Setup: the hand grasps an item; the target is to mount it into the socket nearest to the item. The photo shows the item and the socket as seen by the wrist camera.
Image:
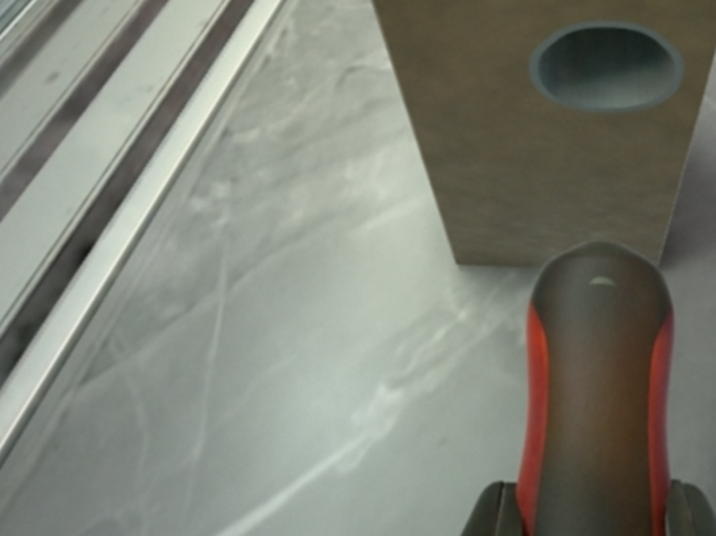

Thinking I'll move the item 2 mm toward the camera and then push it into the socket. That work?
Not yet. Swing the item's tail end 12° toward the camera, pivoting on its leading end. Then make that move, and push it straight in.

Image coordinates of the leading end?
(603, 247)

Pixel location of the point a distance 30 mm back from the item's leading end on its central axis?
(593, 500)

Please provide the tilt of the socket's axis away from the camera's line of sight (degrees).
54°

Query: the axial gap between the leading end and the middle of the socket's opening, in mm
29 mm

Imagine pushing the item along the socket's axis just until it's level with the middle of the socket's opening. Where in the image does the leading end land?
(605, 80)
